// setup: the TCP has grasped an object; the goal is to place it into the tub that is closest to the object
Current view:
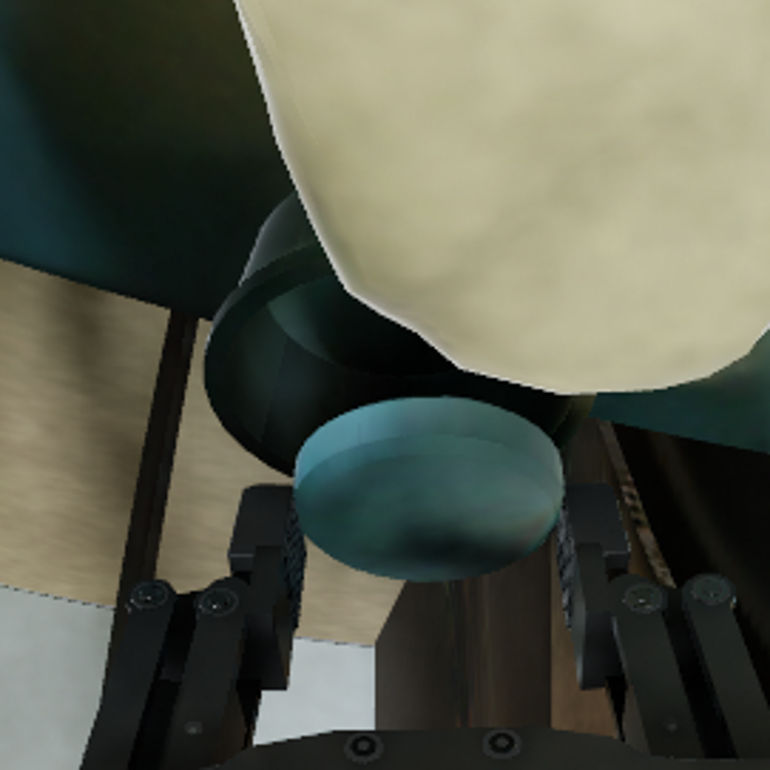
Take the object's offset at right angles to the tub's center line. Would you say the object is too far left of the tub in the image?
No

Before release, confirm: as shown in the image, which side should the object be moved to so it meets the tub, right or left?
Left

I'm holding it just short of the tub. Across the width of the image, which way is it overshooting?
To the right.

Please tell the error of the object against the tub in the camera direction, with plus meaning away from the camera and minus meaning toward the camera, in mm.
-4.4 mm
